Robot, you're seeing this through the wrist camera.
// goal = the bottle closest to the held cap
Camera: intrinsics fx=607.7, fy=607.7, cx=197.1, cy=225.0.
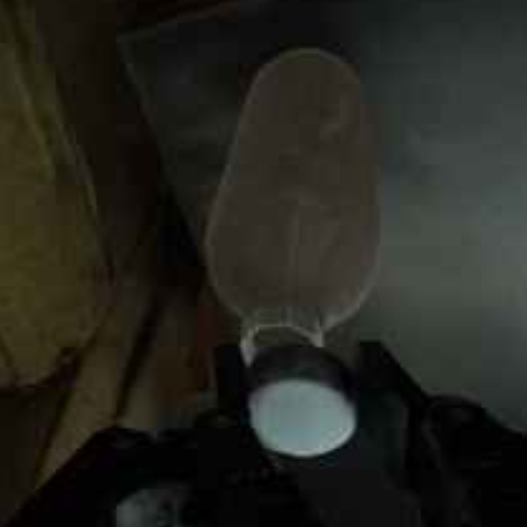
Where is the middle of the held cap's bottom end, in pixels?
(298, 383)
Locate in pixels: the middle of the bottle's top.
(281, 352)
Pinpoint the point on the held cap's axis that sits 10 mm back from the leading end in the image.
(297, 410)
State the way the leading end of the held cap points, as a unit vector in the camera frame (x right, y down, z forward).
[0.17, -0.51, 0.85]
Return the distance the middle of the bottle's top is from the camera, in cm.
18.4 cm
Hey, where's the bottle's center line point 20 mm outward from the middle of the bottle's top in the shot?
(277, 406)
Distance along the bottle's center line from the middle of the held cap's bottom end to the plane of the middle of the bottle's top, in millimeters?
11.6 mm
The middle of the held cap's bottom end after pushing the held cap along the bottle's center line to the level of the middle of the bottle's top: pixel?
(299, 353)
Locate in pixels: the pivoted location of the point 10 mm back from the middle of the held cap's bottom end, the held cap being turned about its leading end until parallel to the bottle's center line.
(297, 412)
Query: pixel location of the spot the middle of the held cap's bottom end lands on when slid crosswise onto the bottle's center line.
(279, 382)
